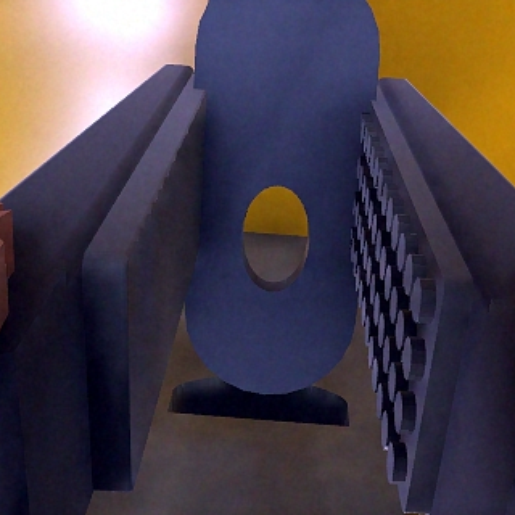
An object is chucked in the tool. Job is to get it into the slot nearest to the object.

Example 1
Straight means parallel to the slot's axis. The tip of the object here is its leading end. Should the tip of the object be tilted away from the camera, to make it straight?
Yes
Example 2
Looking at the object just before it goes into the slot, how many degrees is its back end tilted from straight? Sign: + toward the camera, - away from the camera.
-18°
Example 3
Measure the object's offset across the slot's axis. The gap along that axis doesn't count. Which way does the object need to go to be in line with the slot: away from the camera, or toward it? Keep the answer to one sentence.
It needs to go away from the camera.
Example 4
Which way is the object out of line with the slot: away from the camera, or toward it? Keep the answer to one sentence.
It is out of line toward the camera.
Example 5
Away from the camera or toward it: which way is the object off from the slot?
toward
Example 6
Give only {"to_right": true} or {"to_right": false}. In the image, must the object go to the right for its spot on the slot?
{"to_right": false}
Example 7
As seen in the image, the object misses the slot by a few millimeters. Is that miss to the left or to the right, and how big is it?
To the right, 0.7 mm
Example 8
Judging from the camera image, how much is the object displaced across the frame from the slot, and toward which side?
0.7 mm toward the right
